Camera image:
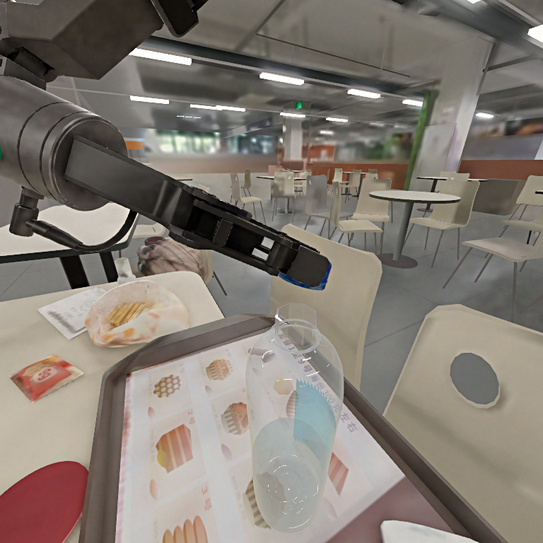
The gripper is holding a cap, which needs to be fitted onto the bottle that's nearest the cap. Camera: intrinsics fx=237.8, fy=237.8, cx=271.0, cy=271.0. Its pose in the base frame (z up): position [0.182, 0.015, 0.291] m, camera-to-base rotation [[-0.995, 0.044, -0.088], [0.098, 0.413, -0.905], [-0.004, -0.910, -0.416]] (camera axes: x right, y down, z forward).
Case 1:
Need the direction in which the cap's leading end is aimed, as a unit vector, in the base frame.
[0.29, 0.18, -0.94]
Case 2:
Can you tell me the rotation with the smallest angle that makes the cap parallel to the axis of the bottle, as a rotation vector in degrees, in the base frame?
[-10, 17, 0]
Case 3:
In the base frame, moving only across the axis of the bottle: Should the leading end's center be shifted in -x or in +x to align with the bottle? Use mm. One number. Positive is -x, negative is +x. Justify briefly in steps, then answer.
Move right ≈ -1.8 mm, along [-0.97, 0.23, 0.00]
Move away from the camera ≈ -16.8 mm, along [-0.23, -0.97, 0.00]
x: -1.8 × -0.97 + -16.8 × -0.23 = 5.6 mm
=> -5.6
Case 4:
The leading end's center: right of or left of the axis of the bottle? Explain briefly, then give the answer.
Leading end at [300, 281], bottle at [296, 313]
Gap along the axis ≈ 13.8 mm
Pushed straight on, it lands at [299, 299]
Its miss has a component of 2.9 px right
Scale that way ≈ 1.58 px/mm
Offset = 2.9 / 1.58 = 1.8 mm
=> right
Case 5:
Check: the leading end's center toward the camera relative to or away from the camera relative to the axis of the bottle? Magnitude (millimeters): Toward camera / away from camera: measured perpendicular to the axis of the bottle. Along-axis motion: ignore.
away, 16.8 mm
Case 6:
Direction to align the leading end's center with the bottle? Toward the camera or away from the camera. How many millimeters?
toward, 16.8 mm
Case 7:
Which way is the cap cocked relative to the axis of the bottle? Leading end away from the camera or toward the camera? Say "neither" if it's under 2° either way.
toward
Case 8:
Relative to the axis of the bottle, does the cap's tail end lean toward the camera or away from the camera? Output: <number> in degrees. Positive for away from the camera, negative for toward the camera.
14
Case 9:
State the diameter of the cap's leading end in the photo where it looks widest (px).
49 px
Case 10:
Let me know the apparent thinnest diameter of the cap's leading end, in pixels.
10 px
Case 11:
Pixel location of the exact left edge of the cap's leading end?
[277, 274]
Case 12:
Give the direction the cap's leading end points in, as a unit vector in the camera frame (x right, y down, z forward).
[-0.27, 0.94, 0.20]
